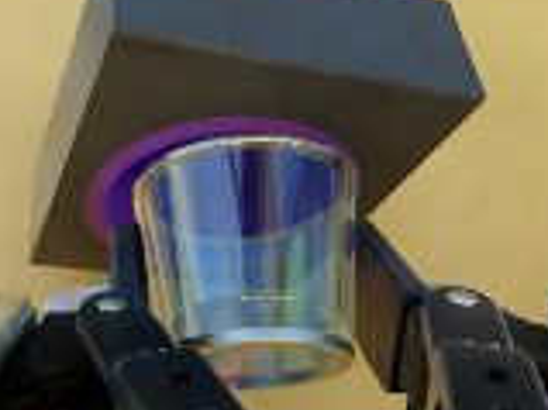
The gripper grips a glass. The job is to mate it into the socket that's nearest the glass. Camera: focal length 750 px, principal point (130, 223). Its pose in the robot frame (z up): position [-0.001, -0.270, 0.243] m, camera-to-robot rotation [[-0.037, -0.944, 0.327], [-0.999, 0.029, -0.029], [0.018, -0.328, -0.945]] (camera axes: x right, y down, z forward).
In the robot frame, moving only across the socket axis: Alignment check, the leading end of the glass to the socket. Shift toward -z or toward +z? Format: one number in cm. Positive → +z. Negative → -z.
-0.93
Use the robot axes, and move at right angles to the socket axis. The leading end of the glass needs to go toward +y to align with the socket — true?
Yes
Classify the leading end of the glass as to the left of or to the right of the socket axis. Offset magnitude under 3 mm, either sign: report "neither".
Right
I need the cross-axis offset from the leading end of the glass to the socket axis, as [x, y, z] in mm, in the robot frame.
[-2.2, 3.6, -9.3]
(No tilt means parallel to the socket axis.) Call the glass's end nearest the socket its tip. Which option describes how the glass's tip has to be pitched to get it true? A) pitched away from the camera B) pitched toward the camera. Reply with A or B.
A
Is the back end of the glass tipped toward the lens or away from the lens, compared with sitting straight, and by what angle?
Away from the lens, 6°
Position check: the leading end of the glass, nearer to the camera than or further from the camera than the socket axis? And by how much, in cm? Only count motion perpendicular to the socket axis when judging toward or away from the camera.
0.87 cm nearer
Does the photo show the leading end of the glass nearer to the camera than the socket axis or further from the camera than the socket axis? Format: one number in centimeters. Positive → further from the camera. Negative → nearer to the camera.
-0.87
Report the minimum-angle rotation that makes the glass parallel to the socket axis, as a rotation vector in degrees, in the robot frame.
[0, 7, 2]
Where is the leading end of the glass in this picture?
(242, 192)
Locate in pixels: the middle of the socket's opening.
(220, 205)
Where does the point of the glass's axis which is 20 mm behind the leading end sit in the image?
(249, 275)
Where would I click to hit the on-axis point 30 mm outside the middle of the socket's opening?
(234, 321)
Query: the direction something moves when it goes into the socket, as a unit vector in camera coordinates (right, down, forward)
[-0.04, -0.84, 0.53]
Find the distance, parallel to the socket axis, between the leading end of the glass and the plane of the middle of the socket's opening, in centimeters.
0.30 cm
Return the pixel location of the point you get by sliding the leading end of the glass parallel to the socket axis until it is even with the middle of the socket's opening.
(241, 181)
